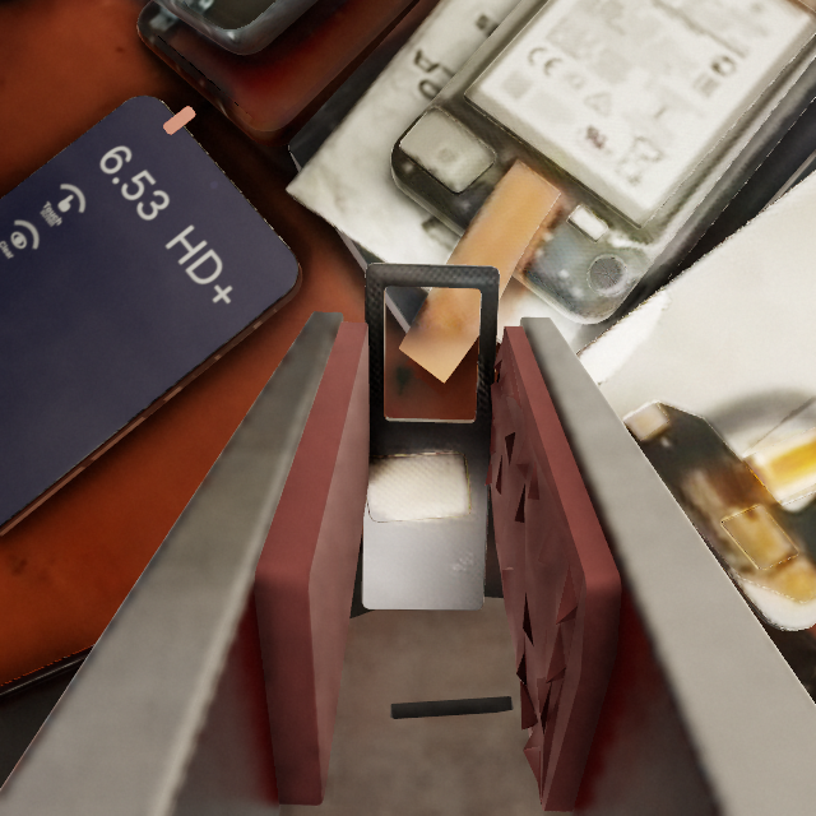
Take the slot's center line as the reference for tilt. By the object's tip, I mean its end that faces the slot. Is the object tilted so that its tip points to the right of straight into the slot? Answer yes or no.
no
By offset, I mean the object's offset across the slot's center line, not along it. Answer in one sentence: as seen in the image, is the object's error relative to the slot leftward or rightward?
Its error is leftward.
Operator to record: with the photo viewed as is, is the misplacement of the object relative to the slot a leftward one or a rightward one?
Leftward
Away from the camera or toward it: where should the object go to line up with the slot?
Away from it
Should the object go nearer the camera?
No
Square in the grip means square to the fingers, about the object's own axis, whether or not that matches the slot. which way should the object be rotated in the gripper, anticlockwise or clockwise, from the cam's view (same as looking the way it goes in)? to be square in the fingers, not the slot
anticlockwise
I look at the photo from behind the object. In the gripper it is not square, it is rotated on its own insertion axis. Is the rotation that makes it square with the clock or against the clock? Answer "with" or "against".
against
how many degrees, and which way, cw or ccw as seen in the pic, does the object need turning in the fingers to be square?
2° ccw
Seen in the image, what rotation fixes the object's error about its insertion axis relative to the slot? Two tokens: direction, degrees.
anticlockwise 2
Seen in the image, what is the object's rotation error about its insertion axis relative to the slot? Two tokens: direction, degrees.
clockwise 2
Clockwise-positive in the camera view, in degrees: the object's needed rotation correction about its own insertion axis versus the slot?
-2°
